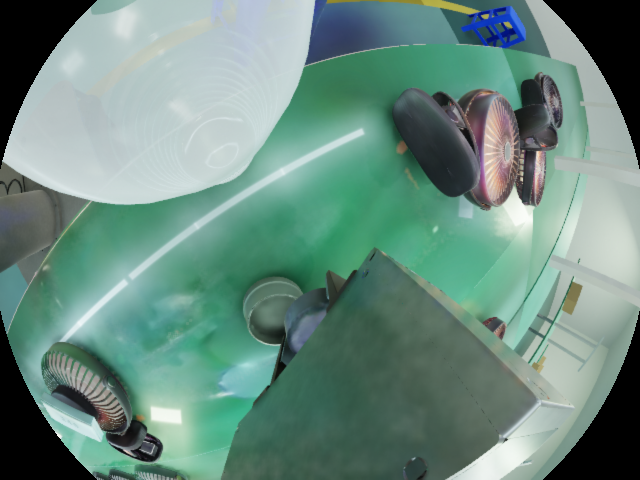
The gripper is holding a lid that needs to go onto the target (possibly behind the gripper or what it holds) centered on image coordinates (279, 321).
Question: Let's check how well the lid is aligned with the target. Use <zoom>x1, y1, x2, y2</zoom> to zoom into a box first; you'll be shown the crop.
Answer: <zoom>180, 180, 410, 410</zoom>
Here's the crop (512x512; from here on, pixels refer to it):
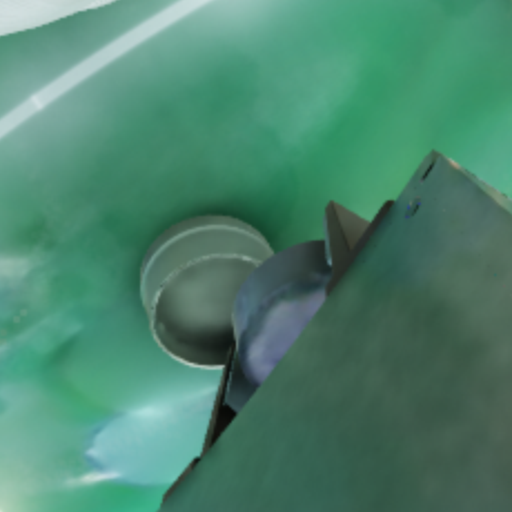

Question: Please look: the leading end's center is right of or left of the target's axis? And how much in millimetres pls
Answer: 33.9 mm right

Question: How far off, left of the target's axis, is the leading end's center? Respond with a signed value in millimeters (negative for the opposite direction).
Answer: -33.9

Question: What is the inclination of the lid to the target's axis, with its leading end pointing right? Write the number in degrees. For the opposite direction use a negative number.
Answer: +7

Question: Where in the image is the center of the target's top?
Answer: [221, 314]

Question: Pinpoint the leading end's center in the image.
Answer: [316, 311]

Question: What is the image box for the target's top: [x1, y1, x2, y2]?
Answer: [148, 251, 290, 368]

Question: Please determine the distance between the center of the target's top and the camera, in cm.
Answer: 20.6 cm

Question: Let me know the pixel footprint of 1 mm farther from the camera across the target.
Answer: 2.0

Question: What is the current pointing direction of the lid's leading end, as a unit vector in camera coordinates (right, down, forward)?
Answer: [-0.23, -0.31, 0.92]

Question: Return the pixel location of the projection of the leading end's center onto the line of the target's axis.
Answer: [232, 348]

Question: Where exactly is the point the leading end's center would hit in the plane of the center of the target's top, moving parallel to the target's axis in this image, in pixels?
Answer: [297, 280]

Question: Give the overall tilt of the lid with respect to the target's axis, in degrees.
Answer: 7

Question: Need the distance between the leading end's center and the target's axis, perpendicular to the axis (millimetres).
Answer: 33.9
